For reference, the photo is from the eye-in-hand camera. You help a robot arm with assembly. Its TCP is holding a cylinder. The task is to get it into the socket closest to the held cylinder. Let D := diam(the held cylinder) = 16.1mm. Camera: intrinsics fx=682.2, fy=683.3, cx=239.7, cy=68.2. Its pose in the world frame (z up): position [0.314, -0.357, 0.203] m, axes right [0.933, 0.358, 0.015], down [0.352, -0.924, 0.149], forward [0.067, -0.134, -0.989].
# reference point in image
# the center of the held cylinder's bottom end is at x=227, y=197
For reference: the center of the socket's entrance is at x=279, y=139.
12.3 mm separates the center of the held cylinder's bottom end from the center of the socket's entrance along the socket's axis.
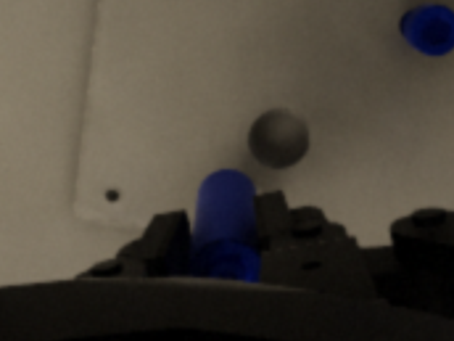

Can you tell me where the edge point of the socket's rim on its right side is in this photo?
x=309, y=135
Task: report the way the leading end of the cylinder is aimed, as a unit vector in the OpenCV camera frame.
[-0.02, -0.14, 0.99]
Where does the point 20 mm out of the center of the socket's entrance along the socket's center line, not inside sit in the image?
x=284, y=158
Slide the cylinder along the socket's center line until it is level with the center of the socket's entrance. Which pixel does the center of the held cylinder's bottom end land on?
x=227, y=183
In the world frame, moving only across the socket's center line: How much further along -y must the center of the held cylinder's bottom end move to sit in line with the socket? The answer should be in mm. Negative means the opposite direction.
-17
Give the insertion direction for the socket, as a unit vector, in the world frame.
[0.00, 0.00, -1.00]
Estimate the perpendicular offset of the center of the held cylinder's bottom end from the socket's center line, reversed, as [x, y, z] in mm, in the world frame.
[9.1, 17.3, 0.0]
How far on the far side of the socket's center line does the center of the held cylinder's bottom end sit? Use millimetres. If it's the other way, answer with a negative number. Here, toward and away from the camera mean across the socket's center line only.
11
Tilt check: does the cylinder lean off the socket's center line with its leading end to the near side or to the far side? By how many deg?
1° to the far side
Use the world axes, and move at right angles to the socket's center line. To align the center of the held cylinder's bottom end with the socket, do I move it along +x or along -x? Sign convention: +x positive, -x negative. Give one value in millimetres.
9
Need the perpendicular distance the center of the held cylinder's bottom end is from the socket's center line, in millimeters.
20
